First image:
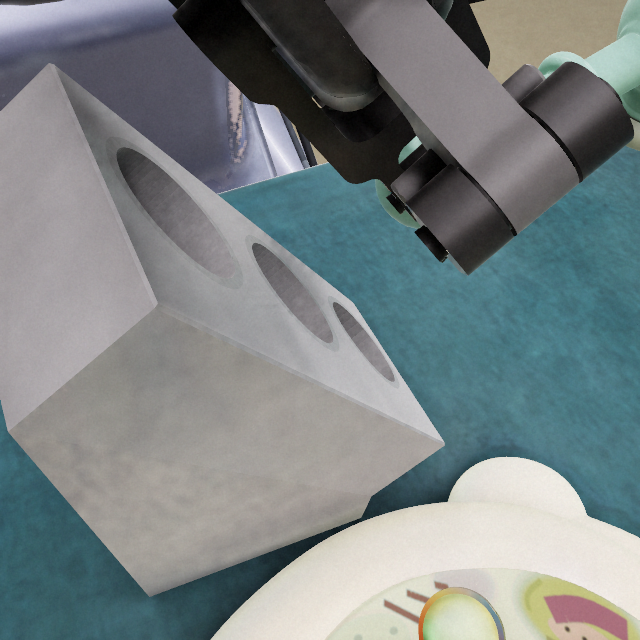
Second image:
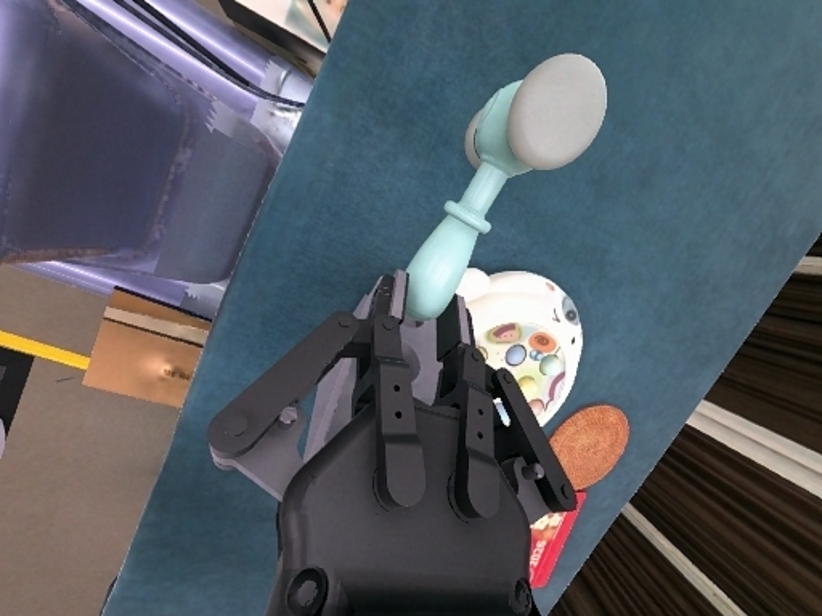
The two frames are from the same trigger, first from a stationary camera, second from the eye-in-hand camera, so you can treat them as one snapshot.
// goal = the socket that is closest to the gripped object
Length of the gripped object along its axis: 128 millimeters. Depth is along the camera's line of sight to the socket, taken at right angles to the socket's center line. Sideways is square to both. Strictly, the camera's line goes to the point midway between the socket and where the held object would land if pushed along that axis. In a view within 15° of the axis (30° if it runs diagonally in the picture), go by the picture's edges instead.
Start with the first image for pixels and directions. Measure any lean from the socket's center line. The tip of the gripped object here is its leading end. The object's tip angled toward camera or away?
toward

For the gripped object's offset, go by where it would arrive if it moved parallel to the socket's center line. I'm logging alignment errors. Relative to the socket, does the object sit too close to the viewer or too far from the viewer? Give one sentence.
It sits too far from the viewer.

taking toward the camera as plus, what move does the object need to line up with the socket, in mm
+13 mm

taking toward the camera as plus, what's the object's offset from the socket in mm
-13 mm

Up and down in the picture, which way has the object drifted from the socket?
Up

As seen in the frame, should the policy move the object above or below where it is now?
Below

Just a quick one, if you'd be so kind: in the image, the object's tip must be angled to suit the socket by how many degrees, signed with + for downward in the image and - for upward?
+9°
